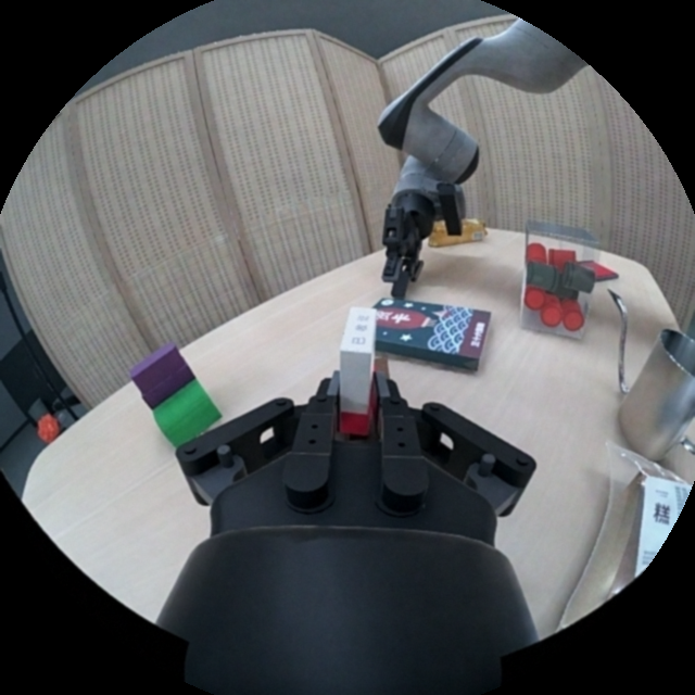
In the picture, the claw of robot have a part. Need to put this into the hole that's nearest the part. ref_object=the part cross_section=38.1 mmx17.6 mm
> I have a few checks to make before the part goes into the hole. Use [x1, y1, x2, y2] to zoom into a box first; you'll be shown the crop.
[250, 290, 440, 480]
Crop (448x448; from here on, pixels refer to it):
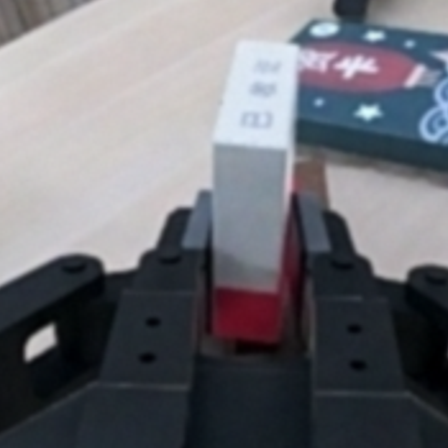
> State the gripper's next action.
Swing the part's top 10° left and 10° to the far side, pivoting on its leading end. Turn it 7° counterclockwise, as seen from its top. Shift the part 0.9 mm right. Then guide it straight in.
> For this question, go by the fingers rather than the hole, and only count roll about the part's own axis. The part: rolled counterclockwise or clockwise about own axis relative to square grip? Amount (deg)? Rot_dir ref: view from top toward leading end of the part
Clockwise, 6°
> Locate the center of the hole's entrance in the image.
[261, 295]
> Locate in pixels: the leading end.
[253, 279]
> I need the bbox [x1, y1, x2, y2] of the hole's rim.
[223, 241, 297, 356]
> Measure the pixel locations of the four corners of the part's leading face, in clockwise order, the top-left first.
[232, 222], [291, 229], [278, 343], [209, 334]
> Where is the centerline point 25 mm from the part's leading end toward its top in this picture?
[255, 220]
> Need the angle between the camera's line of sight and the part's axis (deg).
34°
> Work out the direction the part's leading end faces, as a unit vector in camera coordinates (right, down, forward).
[0.01, 0.74, 0.67]
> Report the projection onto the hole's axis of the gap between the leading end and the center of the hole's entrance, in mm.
6.9 mm
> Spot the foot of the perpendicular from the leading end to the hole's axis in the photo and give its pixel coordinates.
[257, 279]
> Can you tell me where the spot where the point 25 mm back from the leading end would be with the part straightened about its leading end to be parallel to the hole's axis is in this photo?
[235, 212]
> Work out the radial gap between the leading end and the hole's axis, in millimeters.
1.1 mm
